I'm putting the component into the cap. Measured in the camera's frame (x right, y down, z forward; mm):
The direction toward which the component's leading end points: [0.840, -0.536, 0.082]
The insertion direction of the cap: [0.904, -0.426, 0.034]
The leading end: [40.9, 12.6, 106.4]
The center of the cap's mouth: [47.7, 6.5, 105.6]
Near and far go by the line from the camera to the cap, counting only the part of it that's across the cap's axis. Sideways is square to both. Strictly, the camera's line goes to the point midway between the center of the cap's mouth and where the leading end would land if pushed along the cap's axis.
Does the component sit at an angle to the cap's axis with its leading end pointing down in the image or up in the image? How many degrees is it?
Up, 8°
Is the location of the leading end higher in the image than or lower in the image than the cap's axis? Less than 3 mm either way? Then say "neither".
neither
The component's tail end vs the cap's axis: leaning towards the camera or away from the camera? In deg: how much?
Towards, 1°
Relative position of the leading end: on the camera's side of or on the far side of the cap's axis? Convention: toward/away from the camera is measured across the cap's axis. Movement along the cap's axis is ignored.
Far side
